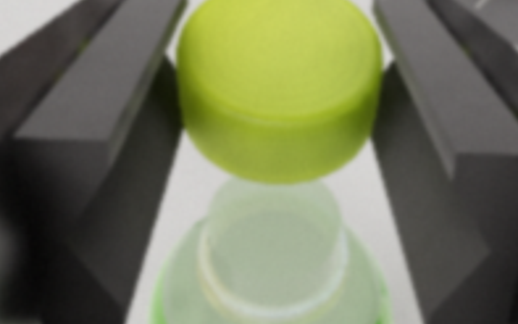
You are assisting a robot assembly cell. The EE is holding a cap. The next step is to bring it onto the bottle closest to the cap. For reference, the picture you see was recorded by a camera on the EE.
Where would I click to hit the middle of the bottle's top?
(274, 219)

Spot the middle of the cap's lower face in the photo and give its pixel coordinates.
(278, 104)

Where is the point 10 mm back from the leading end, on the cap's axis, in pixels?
(280, 59)

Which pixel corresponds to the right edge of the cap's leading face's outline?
(375, 107)

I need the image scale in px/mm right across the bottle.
5.3

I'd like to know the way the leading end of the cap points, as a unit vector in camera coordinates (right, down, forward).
[-0.06, 0.52, 0.85]

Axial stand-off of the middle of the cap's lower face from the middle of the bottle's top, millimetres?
30.0 mm

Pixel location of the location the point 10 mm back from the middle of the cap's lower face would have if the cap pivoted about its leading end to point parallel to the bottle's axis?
(280, 59)

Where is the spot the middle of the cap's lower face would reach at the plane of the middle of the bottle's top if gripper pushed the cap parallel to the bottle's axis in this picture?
(275, 206)

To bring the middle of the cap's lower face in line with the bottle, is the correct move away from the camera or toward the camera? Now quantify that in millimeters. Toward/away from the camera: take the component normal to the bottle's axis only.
toward, 2.9 mm

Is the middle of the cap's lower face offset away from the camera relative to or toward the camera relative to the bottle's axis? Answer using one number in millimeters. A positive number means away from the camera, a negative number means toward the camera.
2.9
